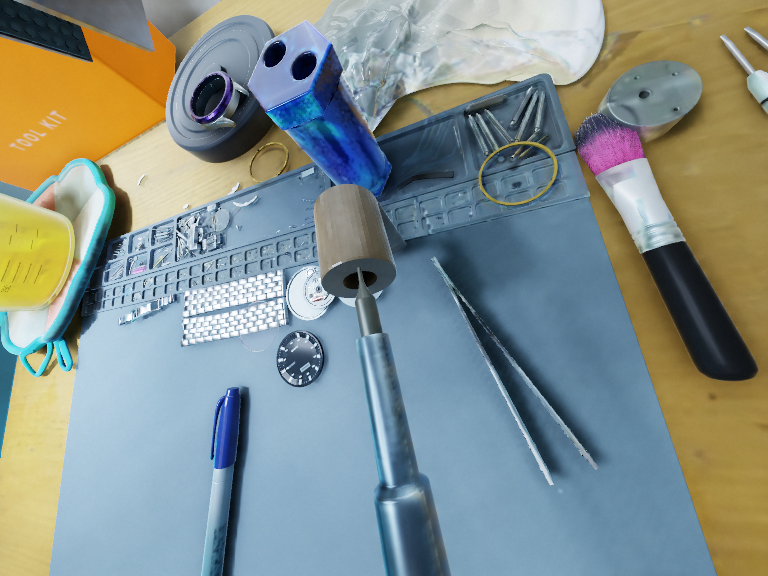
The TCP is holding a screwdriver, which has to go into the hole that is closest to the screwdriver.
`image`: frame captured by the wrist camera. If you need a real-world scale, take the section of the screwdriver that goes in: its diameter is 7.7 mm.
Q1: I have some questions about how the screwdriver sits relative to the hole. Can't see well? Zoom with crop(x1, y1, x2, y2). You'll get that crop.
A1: crop(240, 170, 460, 390)
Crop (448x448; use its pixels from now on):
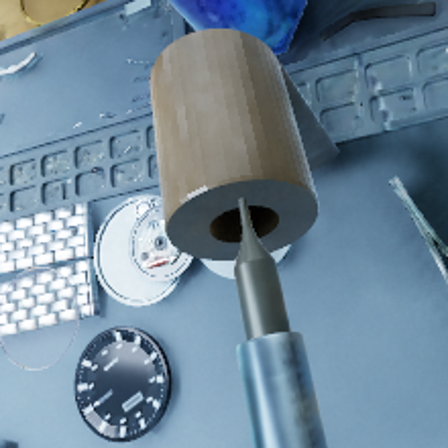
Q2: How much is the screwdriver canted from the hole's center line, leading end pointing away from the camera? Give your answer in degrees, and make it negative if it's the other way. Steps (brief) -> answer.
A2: If it were straight, the screwdriver would be seen about 57° from end-on
It's seen about 63° from end-on
Its back end leans 63 - 57 = 6° further from the camera, so its leading end points nearer to the camera
=> -6
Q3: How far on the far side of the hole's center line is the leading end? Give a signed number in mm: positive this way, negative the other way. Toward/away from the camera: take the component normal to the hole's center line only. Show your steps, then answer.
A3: Leading end at (242, 199), hole at (244, 225)
Gap along the axis ≈ 1.7 mm
Pushed straight in, it lands at (239, 188)
Its miss has a component of 36.9 px nearer to the camera
Scale that way ≈ 3.86 px/mm
Offset = 36.9 / 3.86 = 9.6 mm
=> -9.6
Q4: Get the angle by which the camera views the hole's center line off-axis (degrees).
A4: 60 deg
